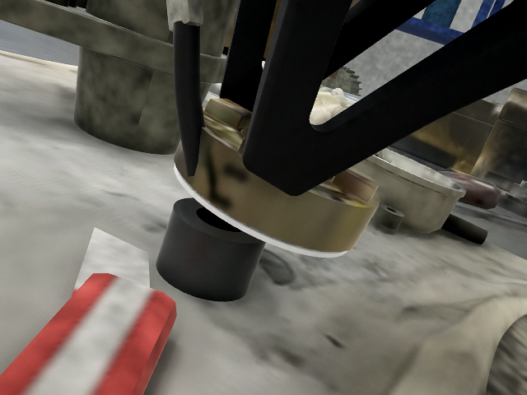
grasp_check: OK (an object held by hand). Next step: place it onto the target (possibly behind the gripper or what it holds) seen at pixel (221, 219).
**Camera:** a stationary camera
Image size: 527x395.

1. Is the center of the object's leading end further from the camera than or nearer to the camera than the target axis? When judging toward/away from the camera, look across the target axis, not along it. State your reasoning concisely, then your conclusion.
Bottom at (264, 201), target at (221, 219)
Gap along the axis ≈ 6.4 mm
Pushed straight on, it lands at (256, 222)
Its miss has a component of 8.9 px further from the camera
Scale that way ≈ 1.26 px/mm
Offset = 8.9 / 1.26 = 7.1 mm
Answer: Further

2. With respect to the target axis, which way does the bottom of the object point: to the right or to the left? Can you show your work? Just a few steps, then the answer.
Bottom at (264, 201)
50 mm back along its center line: (352, 26)
If it were straight, that would be at (331, 17)
The difference has a component of 22.0 px to the right
At about 4.1 px/mm, that's 22.0 / 4.1 = 5.4 mm
Its upper end leans asin(5.4 / 50) = 6° that way, so its bottom points to the left
Answer: Left

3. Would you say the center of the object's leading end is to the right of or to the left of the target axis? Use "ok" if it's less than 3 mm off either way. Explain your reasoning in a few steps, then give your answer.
Bottom at (264, 201), target at (221, 219)
Gap along the axis ≈ 6.4 mm
Pushed straight on, it lands at (256, 222)
Its miss has a component of 33.7 px to the right
Scale that way ≈ 3.72 px/mm
Offset = 33.7 / 3.72 = 9.1 mm
Answer: Right

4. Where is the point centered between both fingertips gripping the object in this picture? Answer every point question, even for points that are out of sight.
(249, 140)

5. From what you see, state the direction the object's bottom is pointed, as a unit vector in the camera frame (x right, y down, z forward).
[-0.43, 0.85, 0.31]
